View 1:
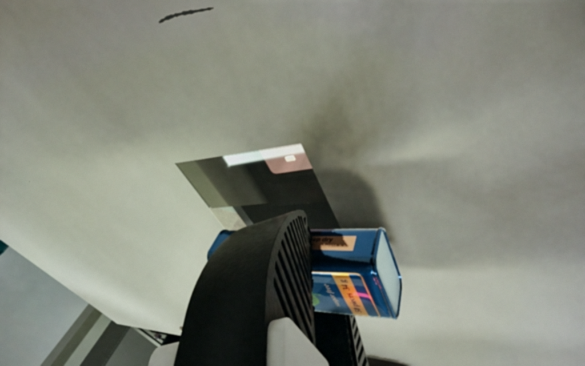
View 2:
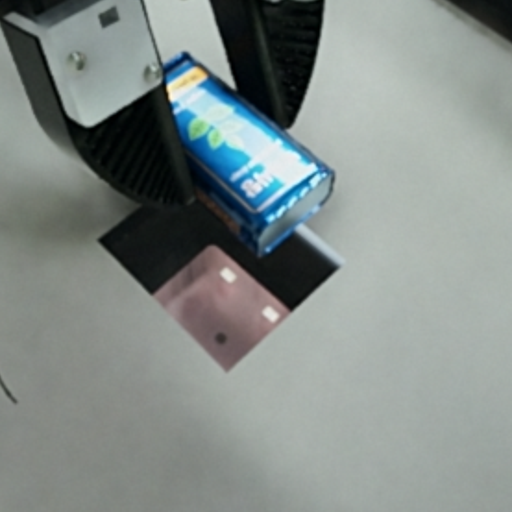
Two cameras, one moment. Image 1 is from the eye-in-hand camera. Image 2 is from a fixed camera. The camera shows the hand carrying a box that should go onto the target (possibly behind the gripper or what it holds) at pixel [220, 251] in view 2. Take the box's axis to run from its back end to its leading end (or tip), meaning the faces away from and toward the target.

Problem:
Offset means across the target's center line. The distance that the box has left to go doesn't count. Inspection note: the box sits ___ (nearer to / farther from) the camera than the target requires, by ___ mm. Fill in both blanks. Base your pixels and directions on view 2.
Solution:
Farther from, 30 mm
